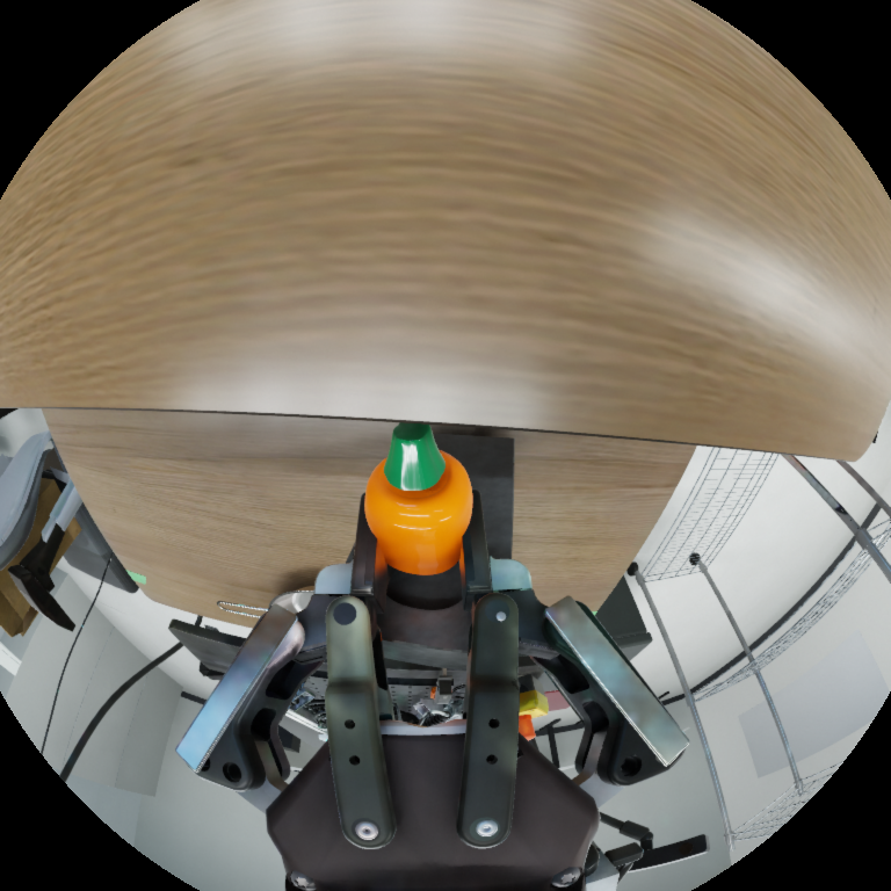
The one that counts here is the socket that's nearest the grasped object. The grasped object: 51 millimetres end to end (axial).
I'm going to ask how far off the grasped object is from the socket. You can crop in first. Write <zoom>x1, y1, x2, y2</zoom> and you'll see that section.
<zoom>240, 340, 540, 640</zoom>
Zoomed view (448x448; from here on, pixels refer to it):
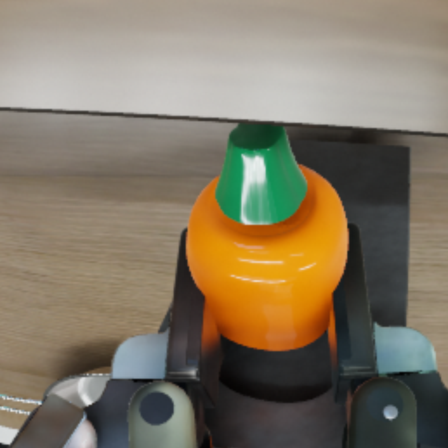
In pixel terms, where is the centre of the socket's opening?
(280, 345)
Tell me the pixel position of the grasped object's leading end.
(272, 295)
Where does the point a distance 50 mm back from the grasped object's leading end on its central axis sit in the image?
(253, 144)
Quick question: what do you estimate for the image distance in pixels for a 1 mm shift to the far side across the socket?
3.0
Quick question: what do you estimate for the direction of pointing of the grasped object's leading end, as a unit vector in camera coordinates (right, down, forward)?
[0.01, 0.71, 0.70]
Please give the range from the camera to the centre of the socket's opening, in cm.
13.9 cm
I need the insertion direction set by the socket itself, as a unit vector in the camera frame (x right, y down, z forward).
[0.04, 0.84, 0.55]
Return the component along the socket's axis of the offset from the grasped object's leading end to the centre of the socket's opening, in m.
0.017 m
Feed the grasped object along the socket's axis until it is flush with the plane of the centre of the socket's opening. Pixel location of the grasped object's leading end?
(277, 337)
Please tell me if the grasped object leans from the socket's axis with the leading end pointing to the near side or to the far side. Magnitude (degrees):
far side, 12 degrees
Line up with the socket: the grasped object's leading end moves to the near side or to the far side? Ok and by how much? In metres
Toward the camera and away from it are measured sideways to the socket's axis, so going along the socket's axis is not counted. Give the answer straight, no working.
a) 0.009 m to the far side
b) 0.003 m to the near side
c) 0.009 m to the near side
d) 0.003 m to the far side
b
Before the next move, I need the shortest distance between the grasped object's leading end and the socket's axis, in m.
0.003 m
